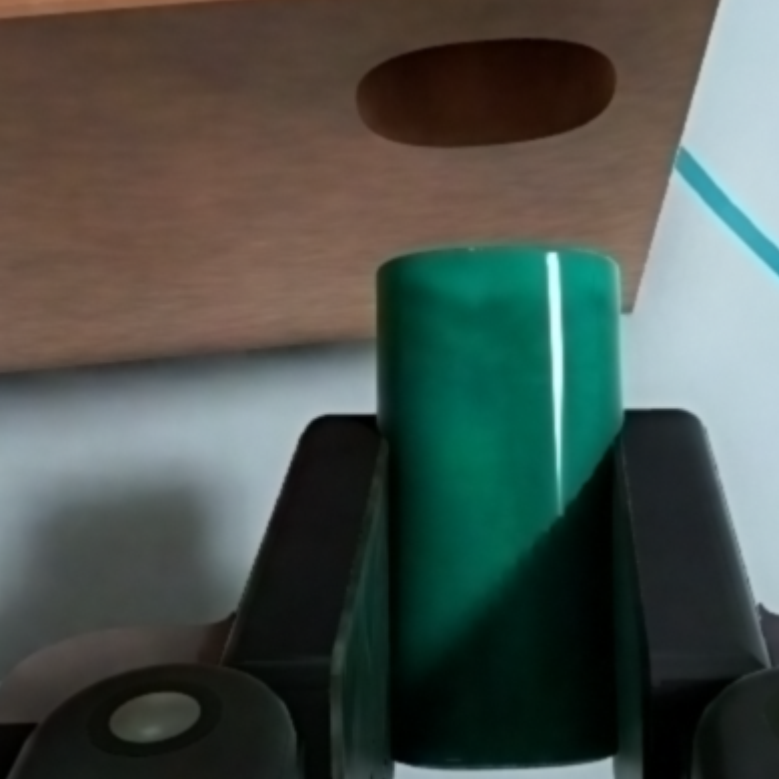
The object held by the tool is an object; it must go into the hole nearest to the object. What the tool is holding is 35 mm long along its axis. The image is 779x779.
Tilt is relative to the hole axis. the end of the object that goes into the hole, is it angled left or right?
right
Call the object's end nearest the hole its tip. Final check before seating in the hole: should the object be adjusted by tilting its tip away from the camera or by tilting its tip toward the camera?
It should be adjusted by tilting its tip 5° away from the camera.
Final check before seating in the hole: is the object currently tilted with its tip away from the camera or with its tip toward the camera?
It is tilted with its tip 5° toward the camera.
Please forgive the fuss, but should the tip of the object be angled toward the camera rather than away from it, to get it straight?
No
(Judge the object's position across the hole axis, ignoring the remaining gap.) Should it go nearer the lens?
Yes
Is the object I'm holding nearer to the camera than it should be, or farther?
It's farther than it should be.
